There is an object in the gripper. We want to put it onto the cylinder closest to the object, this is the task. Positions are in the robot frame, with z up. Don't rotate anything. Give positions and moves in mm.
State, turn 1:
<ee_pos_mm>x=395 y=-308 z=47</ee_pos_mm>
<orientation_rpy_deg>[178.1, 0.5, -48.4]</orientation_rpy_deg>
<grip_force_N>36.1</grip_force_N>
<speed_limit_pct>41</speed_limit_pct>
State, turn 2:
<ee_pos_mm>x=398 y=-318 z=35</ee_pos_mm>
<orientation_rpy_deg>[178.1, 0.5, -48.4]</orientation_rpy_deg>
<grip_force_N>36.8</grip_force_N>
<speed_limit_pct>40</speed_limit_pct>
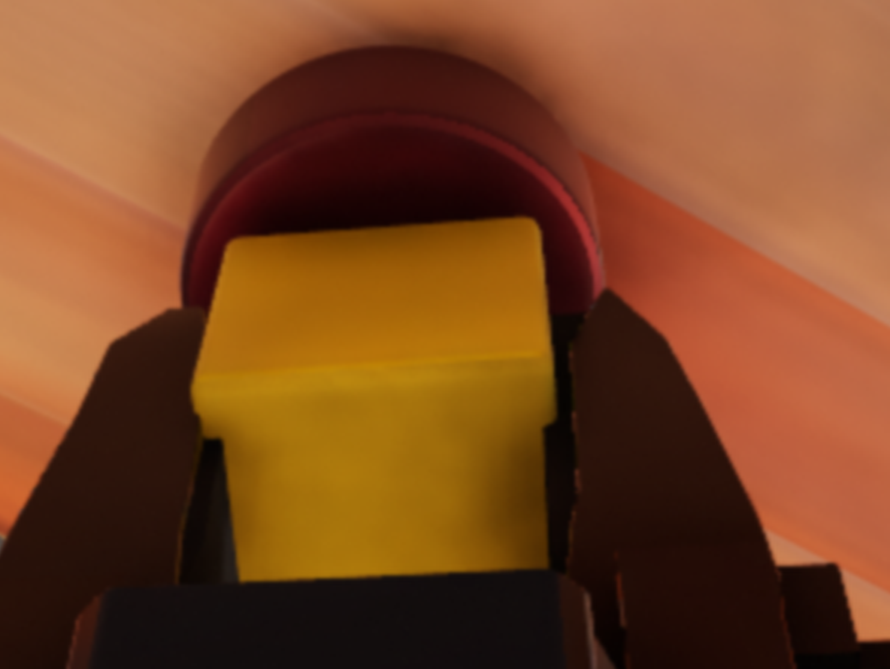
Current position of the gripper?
x=398 y=-318 z=35
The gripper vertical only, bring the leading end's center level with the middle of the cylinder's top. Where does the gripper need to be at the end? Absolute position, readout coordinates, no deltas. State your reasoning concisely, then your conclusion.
Now at x=398 y=-318 z=35
Move by x=0 y=0 z=-5
x: 398 + 0 = 398
y: -318 + 0 = -318
z: 35 - 5 = 30
So: x=398 y=-318 z=30
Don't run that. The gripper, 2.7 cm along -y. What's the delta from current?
x=0 y=-27 z=0
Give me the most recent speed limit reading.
40%
